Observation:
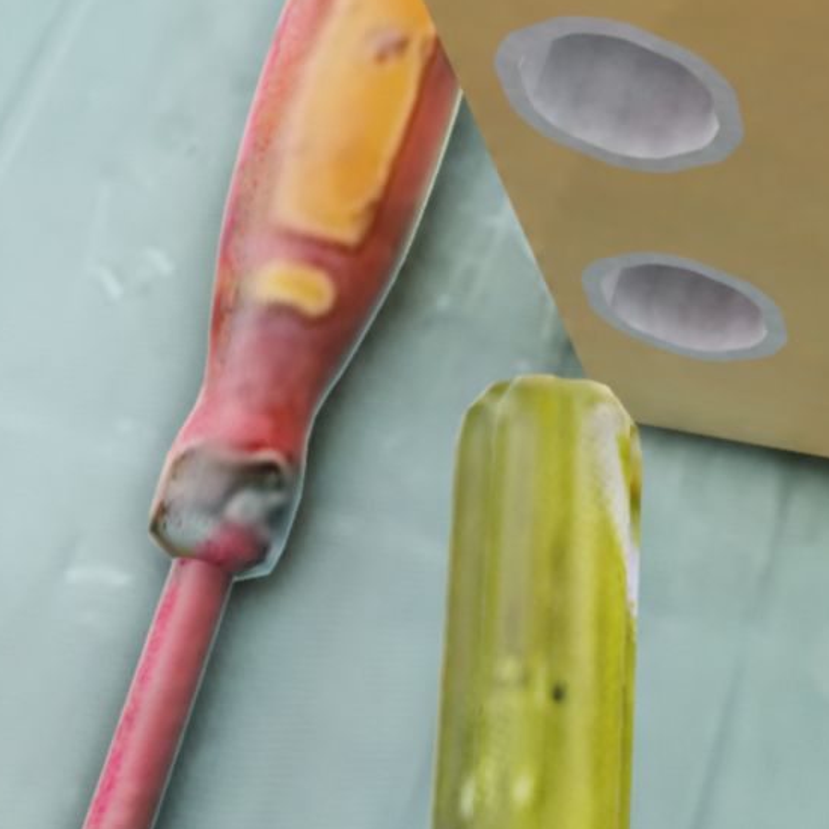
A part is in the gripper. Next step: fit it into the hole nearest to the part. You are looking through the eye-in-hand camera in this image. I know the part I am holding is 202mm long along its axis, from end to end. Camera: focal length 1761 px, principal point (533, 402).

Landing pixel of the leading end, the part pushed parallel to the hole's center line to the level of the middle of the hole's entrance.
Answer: (631, 148)
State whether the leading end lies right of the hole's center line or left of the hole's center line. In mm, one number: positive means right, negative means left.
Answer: 3
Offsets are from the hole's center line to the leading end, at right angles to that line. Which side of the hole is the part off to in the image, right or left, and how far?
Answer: Right, 3 mm
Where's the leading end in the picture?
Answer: (550, 393)
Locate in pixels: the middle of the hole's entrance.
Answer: (618, 98)
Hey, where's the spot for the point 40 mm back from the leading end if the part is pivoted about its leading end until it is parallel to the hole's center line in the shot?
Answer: (428, 764)
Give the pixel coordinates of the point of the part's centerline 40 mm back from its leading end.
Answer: (534, 789)
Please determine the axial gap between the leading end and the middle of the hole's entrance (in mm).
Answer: 31 mm
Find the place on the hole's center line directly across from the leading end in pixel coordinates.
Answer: (532, 352)
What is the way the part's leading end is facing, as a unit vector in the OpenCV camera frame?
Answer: [0.04, -0.96, 0.28]
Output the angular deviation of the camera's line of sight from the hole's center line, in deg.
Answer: 58°
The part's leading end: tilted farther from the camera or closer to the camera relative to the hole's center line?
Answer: Closer
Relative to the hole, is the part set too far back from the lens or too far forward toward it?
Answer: Too far back from the lens, 9 mm.
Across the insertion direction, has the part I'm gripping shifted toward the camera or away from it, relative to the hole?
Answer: It has shifted away from the camera.
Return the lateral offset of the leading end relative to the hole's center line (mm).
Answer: 9 mm
